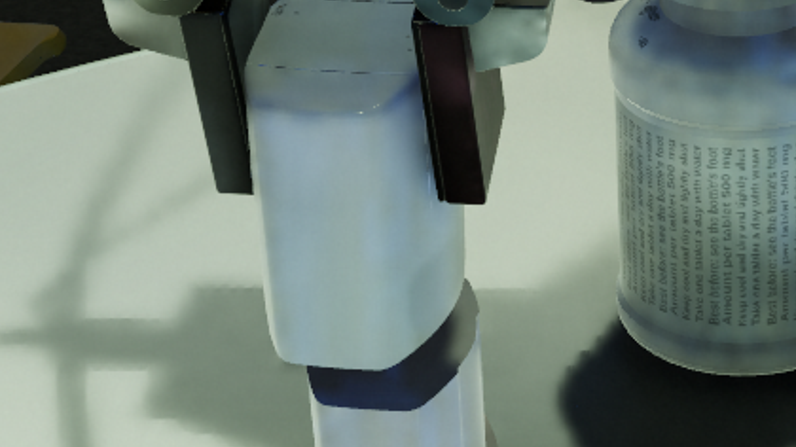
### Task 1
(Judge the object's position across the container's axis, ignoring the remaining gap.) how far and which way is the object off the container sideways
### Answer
3 mm left

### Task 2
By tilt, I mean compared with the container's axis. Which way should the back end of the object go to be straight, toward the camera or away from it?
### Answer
Away from the camera, by 2°.

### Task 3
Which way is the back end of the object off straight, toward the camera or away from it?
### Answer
Toward the camera, by 2°.

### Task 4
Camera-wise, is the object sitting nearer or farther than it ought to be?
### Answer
farther

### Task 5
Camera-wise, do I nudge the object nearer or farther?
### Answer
nearer
